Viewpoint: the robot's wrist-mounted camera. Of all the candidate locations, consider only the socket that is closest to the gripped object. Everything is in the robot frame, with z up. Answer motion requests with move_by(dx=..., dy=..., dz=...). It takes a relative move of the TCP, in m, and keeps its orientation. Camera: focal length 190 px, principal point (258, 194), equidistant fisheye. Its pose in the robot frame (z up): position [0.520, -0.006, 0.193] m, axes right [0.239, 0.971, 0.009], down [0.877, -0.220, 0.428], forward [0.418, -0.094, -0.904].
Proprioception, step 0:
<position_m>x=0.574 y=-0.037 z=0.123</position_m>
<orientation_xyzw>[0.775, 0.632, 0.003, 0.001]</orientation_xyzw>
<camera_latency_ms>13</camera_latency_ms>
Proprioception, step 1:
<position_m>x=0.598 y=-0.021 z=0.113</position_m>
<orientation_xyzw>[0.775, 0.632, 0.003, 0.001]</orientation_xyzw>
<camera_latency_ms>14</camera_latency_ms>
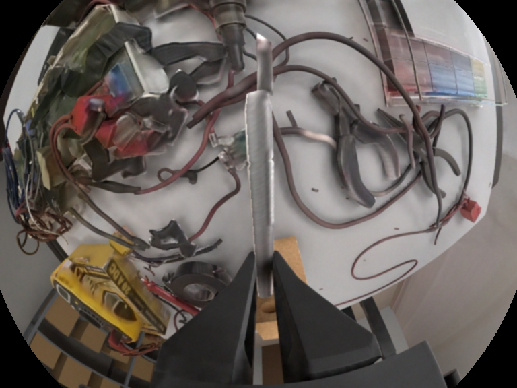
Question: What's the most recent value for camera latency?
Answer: 14 ms
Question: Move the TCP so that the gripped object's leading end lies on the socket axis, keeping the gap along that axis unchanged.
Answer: move_by(dx=0.000, dy=0.003, dz=0.009)
